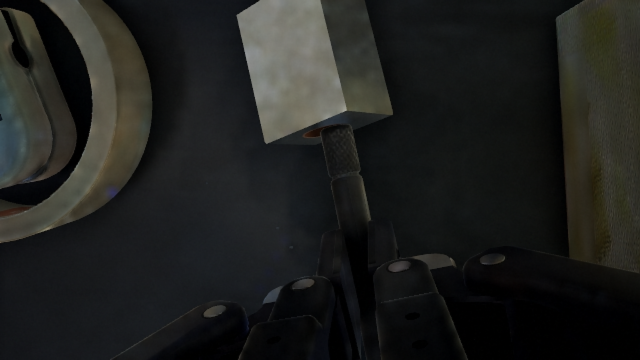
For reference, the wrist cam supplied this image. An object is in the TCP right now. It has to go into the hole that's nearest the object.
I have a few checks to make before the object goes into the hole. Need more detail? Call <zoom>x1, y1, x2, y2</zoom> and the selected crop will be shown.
<zoom>270, 80, 440, 250</zoom>
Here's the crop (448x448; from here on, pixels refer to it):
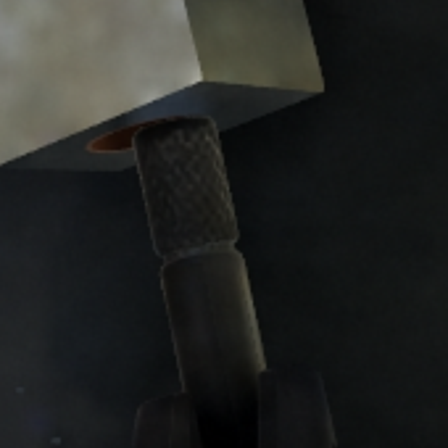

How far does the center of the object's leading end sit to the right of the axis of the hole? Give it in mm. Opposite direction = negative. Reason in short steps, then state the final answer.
Leading end at (172, 124), hole at (148, 134)
Gap along the axis ≈ 1.3 mm
Pushed straight in, it lands at (169, 112)
Its miss has a component of 25.6 px to the right
Scale that way ≈ 9.04 px/mm
Offset = 25.6 / 9.04 = 2.8 mm
So: 2.8

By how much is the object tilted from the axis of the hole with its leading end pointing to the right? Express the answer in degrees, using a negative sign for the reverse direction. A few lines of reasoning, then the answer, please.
Leading end at (172, 124)
30 mm back along its center line: (228, 397)
If it were straight, that would be at (237, 395)
The difference has a component of 9.1 px to the left
At about 9.44 px/mm, that's 9.1 / 9.44 = 1.0 mm
Its tail end leans asin(1.0 / 30) = 2° that way, so its leading end points to the right
So: 2

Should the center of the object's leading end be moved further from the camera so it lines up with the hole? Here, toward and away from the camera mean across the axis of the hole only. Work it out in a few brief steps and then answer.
Leading end at (172, 124), hole at (148, 134)
Gap along the axis ≈ 1.3 mm
Pushed straight in, it lands at (169, 112)
Its miss has a component of 15.9 px nearer to the camera
Scale that way ≈ 1.92 px/mm
Offset = 15.9 / 1.92 = 8.3 mm
So: Yes

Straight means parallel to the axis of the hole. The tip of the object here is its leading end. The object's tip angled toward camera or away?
toward

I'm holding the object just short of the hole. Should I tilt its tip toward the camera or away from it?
Away from the camera.
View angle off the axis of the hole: 78°
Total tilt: 4°
